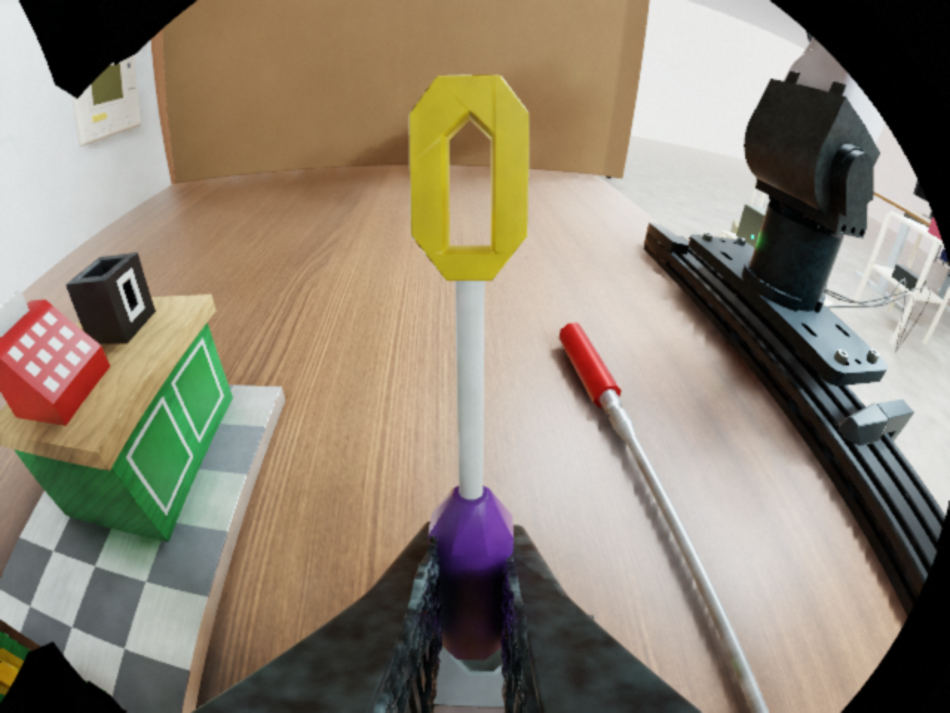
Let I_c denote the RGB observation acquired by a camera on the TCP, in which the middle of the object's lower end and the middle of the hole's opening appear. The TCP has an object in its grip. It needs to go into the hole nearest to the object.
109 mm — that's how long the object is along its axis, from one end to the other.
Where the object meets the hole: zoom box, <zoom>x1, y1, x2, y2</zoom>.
<zoom>280, 443, 550, 713</zoom>
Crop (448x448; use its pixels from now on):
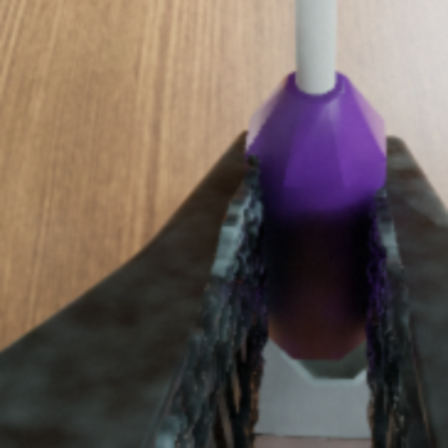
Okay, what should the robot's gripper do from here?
Swing the object's rear end 3° right and 15° down in the image, pivoting on its leading end. Shift the object 4 mm right and 7 mm up in the image. Then push it straight in.
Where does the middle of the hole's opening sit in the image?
(334, 337)
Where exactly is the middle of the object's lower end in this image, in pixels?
(317, 323)
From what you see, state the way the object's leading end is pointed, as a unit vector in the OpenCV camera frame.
[0.00, 0.93, 0.36]
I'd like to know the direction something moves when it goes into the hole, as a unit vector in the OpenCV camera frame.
[-0.05, 0.80, 0.60]
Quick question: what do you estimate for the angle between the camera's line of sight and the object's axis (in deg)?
32°
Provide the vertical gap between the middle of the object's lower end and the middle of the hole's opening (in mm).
32 mm
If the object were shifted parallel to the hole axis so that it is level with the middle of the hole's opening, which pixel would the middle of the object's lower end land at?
(309, 370)
